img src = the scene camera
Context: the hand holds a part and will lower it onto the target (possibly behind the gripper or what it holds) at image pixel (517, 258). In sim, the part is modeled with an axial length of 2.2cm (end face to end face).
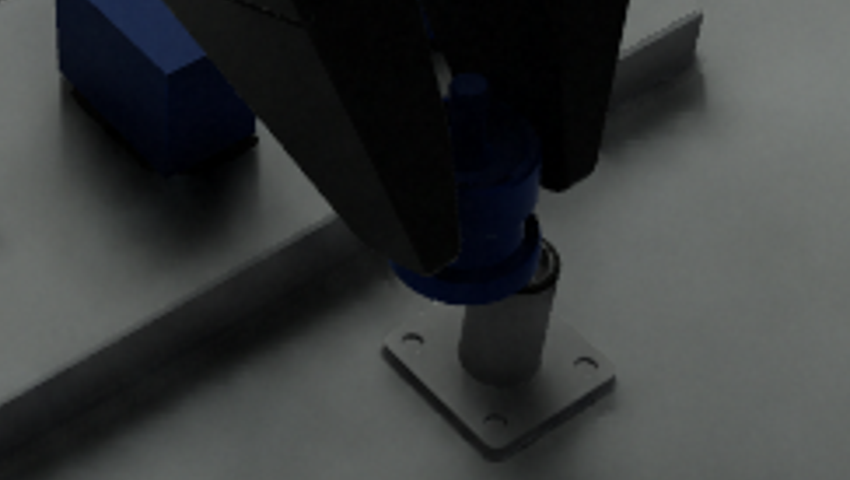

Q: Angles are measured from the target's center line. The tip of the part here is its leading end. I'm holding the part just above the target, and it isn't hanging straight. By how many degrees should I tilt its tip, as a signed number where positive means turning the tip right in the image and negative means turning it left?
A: -5°

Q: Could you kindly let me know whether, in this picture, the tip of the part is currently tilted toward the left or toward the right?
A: The tip is tilted toward the right.

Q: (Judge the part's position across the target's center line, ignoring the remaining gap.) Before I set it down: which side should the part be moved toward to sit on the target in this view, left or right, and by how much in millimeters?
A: Right, 5.2 millimeters

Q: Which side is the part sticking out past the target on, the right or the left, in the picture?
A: left

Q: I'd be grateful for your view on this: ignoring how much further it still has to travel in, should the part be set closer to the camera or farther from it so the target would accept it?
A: farther
